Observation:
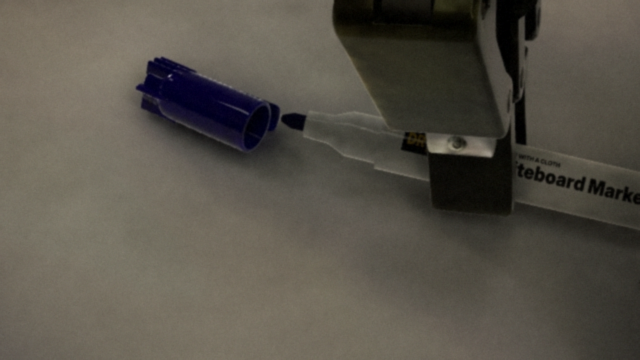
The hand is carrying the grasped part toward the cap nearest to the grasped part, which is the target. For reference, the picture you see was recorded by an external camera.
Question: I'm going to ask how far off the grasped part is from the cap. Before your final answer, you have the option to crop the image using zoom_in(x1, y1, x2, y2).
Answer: zoom_in(210, 30, 370, 190)
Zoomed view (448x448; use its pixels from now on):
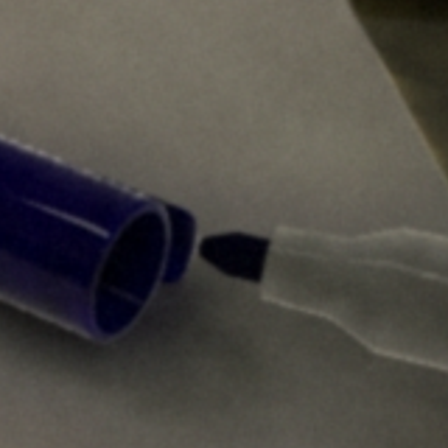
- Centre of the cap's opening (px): (130, 272)
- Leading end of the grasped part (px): (197, 245)
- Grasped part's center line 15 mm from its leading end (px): (344, 279)
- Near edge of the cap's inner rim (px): (104, 262)
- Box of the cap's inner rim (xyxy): [94, 211, 165, 333]
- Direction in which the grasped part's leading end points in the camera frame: [-0.96, -0.23, 0.15]
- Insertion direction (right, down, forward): [-0.86, -0.37, 0.36]
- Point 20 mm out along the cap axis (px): (299, 345)
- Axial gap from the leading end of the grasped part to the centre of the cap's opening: 8 mm
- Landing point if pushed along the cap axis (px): (126, 215)
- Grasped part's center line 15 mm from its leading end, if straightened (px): (328, 300)
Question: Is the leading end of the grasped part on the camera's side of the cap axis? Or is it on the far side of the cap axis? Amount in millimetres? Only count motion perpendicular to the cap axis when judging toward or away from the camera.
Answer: 6 mm to the camera's side
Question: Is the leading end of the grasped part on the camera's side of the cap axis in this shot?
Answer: Yes
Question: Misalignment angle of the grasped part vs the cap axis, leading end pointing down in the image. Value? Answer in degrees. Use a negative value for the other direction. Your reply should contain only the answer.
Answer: 10
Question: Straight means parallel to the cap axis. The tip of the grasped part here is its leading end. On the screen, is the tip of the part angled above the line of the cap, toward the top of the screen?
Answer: No
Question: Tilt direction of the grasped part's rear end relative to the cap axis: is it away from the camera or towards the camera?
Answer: Away
